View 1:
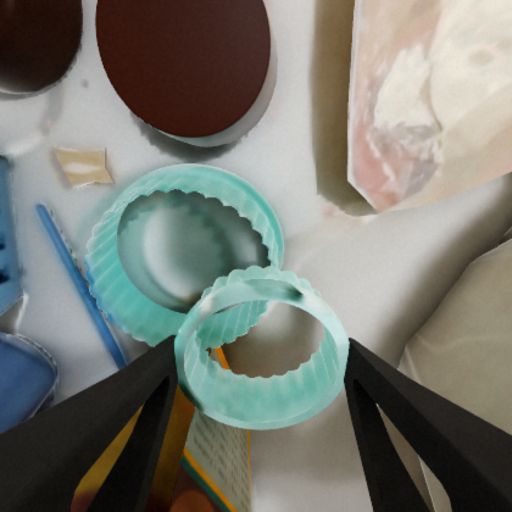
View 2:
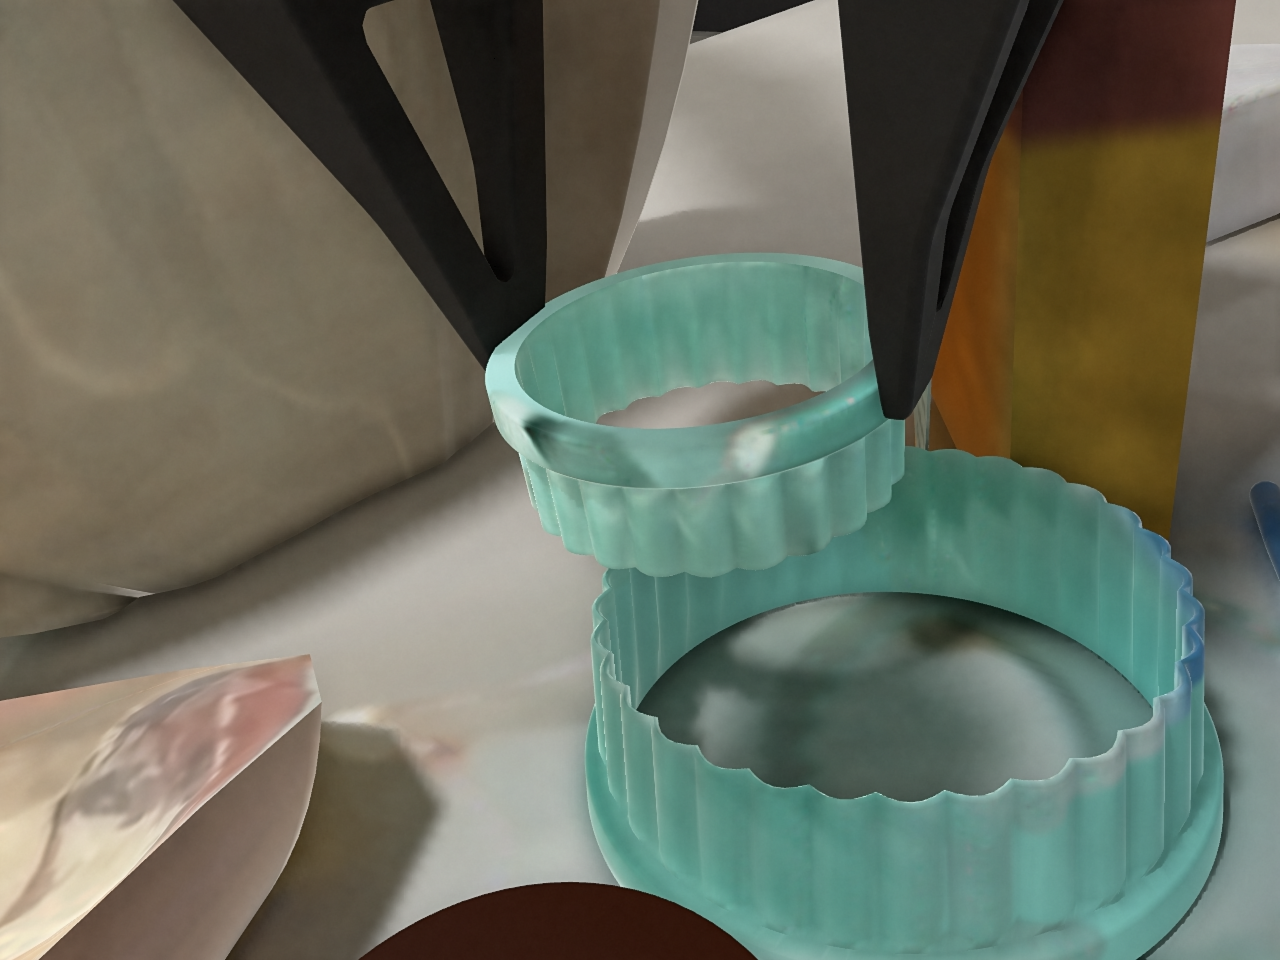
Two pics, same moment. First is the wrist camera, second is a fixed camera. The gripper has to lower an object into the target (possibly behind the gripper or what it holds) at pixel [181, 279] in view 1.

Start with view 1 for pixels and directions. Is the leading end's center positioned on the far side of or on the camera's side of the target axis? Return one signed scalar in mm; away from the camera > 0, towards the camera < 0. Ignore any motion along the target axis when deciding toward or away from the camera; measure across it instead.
+15
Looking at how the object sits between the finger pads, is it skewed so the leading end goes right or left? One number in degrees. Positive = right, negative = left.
-1
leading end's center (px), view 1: (261, 327)
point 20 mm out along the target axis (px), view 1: (167, 306)
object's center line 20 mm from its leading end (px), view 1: (261, 359)
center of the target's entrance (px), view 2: (880, 588)
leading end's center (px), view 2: (715, 465)
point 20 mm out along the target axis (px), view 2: (875, 466)
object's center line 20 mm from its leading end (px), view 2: (701, 358)
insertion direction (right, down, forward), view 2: [0.14, 0.85, 0.51]
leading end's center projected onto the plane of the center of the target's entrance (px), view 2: (716, 473)
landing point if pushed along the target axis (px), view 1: (261, 325)
